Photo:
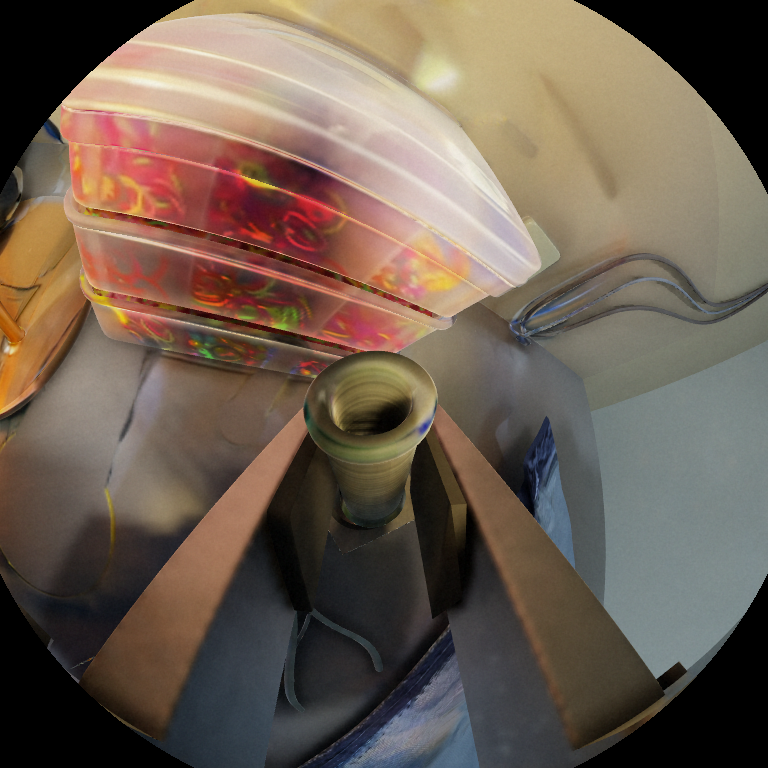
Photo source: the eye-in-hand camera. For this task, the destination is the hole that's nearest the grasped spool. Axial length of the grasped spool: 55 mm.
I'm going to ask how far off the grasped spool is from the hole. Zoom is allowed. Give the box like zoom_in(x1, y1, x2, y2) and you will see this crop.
zoom_in(170, 410, 500, 740)
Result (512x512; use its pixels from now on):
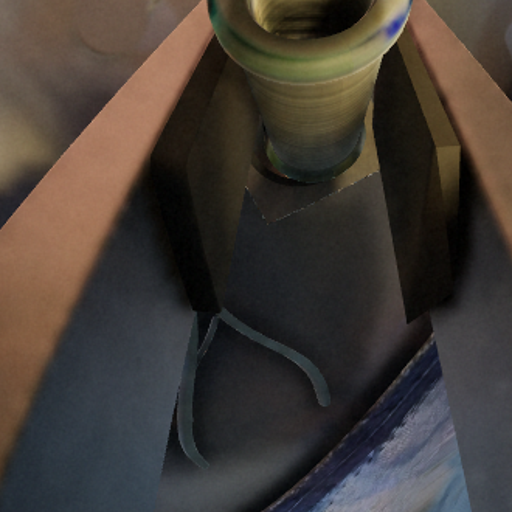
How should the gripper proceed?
Tilt the grasped spool's back end 4° to the right and 21° toward the bottom of the picture, pivoting on its leading end. Move the grasped spool 0.0028 m to the left and 0.0006 m toward the bottom of the picture. Then guide it straight in.
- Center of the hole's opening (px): (301, 133)
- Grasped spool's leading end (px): (315, 135)
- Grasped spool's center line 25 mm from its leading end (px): (309, 98)
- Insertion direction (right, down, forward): [-0.07, 0.24, 0.97]
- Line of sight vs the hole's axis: 8°
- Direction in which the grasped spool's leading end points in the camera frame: [0.00, 0.58, 0.82]
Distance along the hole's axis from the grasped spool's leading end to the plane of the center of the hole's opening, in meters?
Unclear from nearly end-on: roughly 0.0050 to 0.0160 m. A side view would help.
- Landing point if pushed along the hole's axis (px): (313, 130)
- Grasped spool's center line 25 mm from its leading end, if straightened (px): (321, 159)
